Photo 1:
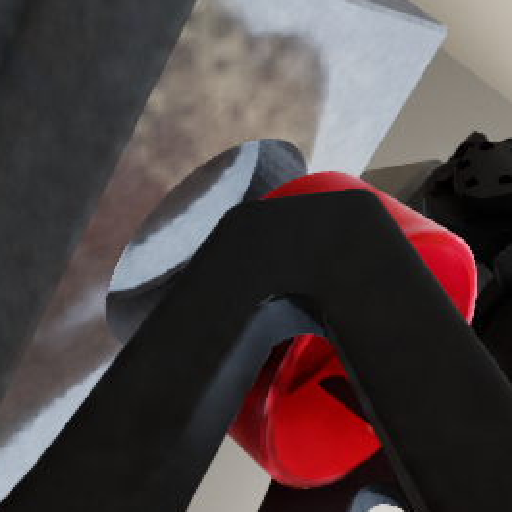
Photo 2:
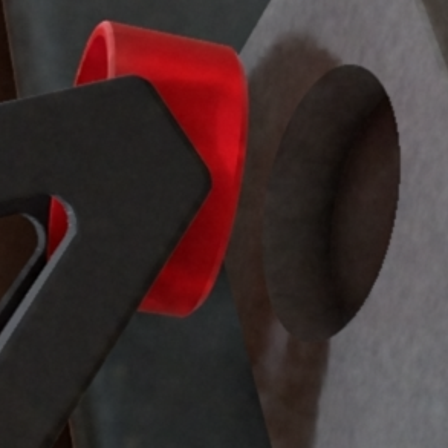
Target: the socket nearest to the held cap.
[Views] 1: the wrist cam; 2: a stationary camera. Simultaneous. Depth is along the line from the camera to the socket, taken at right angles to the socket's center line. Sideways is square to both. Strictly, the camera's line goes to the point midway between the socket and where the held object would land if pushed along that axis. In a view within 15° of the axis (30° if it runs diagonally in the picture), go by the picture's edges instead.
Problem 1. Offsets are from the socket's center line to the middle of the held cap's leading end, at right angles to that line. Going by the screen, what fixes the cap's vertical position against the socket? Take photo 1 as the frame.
Bring it lower

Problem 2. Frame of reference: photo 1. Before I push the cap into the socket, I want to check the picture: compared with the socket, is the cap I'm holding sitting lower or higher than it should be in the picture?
higher

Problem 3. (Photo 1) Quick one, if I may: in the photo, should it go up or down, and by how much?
Down, 1.6 mm

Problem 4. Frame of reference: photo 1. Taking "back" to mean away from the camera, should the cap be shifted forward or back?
back

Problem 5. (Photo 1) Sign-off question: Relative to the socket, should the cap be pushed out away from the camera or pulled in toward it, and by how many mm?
Out away from the camera, 4.3 mm

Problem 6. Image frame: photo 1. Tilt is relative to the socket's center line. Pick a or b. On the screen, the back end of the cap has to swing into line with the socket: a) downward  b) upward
a

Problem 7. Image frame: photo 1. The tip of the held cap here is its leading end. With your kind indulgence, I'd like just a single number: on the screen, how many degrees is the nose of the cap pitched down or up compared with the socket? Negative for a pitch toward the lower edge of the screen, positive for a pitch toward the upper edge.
-4.4°

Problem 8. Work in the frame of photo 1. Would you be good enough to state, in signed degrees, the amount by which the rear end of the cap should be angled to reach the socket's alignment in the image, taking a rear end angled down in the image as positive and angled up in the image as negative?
+4.4°

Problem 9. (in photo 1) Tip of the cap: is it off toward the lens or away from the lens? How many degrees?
Away from the lens, 12.2°

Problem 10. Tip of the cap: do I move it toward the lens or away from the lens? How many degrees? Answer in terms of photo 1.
Toward the lens, 12.2°

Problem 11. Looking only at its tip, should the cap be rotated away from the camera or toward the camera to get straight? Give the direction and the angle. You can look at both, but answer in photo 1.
Toward the camera, 12.2°
